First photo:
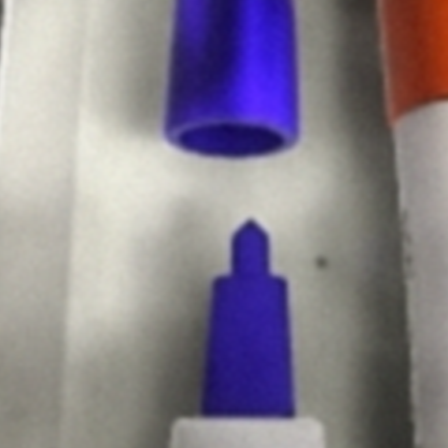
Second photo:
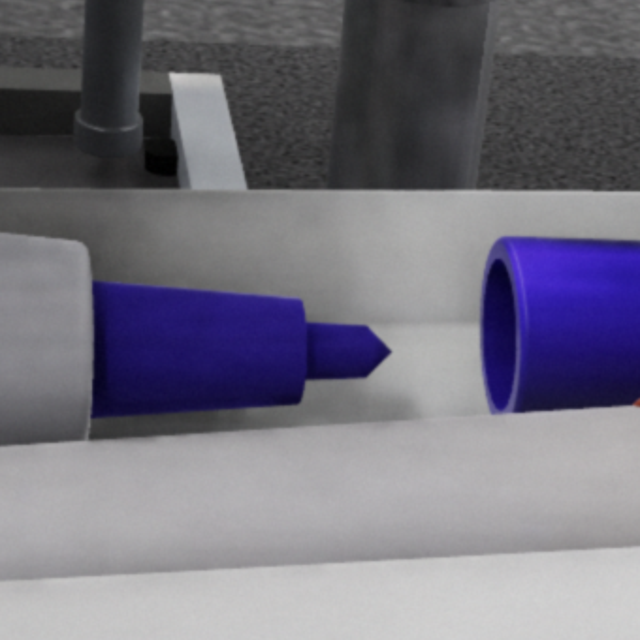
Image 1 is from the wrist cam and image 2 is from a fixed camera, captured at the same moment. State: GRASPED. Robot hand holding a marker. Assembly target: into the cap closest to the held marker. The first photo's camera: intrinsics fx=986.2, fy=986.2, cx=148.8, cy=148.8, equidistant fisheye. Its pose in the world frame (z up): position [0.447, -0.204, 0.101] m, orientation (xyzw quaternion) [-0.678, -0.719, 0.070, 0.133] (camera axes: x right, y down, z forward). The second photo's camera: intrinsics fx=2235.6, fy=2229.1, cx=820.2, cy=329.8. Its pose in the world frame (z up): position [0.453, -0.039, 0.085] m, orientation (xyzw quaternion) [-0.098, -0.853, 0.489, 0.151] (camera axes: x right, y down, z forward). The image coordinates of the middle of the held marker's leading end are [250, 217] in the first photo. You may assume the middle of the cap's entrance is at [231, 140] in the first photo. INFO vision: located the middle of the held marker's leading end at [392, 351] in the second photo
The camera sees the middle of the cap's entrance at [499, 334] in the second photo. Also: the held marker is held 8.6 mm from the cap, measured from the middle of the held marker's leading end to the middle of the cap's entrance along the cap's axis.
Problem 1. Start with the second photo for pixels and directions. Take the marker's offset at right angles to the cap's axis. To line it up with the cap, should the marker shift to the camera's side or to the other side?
the other side
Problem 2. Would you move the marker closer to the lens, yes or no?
No
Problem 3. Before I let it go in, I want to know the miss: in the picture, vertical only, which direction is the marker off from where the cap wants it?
Down
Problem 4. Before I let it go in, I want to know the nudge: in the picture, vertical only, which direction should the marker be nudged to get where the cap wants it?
Up
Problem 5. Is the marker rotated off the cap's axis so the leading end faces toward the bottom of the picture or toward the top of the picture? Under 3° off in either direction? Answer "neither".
neither
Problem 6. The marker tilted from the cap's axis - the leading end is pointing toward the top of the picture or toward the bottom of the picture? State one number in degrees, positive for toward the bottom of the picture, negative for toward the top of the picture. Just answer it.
2
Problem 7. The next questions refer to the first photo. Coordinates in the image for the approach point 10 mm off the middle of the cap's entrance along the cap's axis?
[229, 228]
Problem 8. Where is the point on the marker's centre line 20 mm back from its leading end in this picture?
[248, 401]
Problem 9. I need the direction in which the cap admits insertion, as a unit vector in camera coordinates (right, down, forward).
[0.04, -0.96, 0.29]
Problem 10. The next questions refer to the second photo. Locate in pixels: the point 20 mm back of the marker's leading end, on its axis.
[114, 349]
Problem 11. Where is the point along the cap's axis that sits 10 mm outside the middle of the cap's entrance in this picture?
[369, 336]
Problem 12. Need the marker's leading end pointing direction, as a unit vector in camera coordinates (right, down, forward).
[0.93, 0.01, 0.38]
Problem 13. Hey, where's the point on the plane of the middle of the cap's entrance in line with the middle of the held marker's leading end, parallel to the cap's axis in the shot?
[505, 349]
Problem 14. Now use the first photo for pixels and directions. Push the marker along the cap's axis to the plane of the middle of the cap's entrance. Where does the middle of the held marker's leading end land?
[252, 141]
